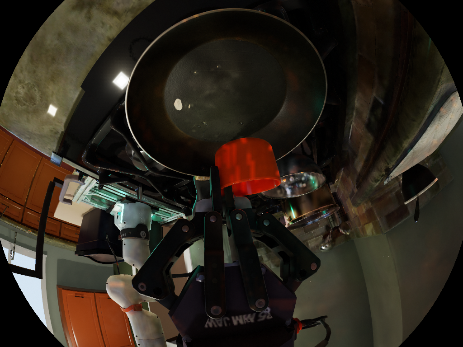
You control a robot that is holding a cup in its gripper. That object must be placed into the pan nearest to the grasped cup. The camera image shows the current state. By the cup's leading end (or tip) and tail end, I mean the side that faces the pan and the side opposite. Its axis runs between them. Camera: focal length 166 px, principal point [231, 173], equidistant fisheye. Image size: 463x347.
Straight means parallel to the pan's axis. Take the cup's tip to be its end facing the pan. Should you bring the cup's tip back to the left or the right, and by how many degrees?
The left, 6°
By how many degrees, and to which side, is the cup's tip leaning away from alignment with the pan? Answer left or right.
6 degrees, right
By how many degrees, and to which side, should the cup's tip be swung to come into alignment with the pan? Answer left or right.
6 degrees, left
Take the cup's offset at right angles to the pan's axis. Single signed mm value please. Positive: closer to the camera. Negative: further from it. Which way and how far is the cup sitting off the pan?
-11.0
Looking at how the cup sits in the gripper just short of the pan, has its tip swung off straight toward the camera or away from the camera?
Its tip has swung 12° toward the camera.
